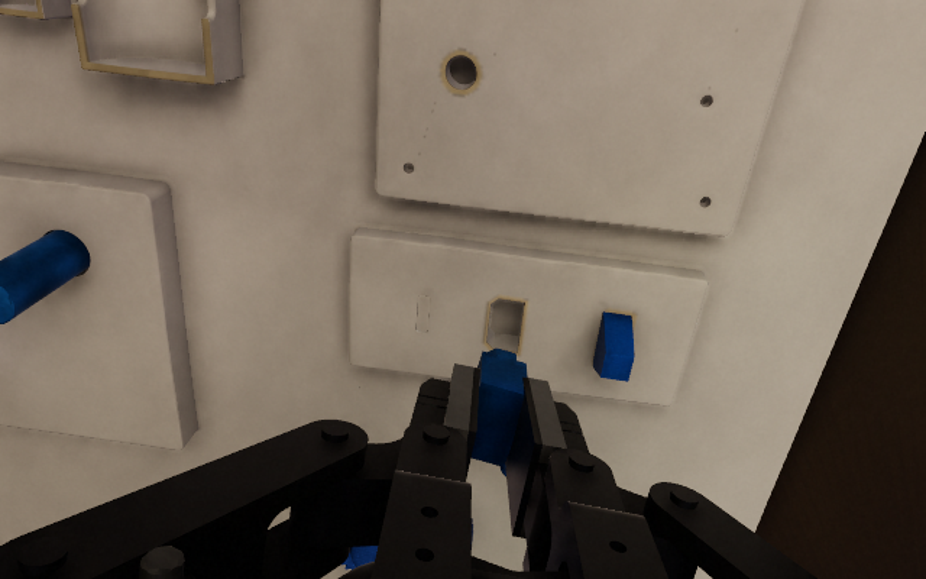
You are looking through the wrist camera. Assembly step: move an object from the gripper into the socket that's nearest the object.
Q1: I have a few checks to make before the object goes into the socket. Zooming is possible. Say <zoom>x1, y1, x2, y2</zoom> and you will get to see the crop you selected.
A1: <zoom>360, 230, 640, 510</zoom>
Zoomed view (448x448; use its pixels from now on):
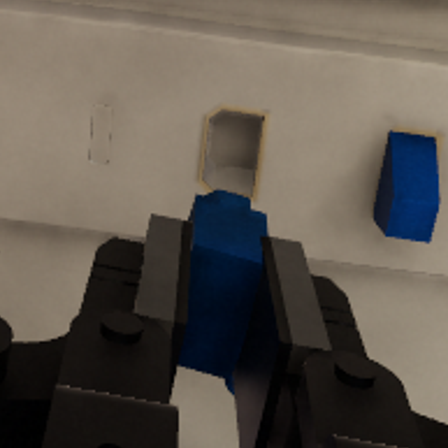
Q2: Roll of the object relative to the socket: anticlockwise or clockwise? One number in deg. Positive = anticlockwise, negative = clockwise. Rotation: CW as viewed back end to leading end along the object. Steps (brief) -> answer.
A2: Across its leading end, its midline runs from (192, 226) to (235, 239)
Matched to the socket, that would run from (191, 230) to (236, 235)
So it's rolled about 11° clockwise
=> -11
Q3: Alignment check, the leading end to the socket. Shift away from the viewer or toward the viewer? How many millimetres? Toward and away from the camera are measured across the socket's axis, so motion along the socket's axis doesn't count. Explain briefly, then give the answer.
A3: Leading end at (214, 232), socket at (231, 154)
Gap along the axis ≈ 40.3 mm
Pushed straight in, it lands at (224, 124)
Its miss has a component of 29.1 px toward the viewer
Scale that way ≈ 4.16 px/mm
Offset = 29.1 / 4.16 = 7.0 mm
=> Away, 7.0 mm
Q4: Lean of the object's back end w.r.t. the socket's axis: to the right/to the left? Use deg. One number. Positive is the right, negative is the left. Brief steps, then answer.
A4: Leading end at (214, 232)
20 mm back along its center line: (213, 292)
If it were straight, that would be at (207, 304)
The difference has a component of 5.1 px to the right
At about 6.41 px/mm, that's 5.1 / 6.41 = 0.8 mm
Its back end leans asin(0.8 / 20) = 2° that way, so its leading end points to the left
=> 2
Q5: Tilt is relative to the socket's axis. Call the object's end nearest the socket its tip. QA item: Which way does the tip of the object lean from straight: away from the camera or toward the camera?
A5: The tip leans 7° away from the camera.
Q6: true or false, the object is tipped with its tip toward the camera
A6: false
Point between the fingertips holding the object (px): (212, 302)
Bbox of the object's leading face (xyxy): [184, 190, 248, 278]
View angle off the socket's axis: 30°
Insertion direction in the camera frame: [0.10, -0.44, 0.89]
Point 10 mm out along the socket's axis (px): (229, 178)
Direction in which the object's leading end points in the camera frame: [0.05, -0.34, 0.94]
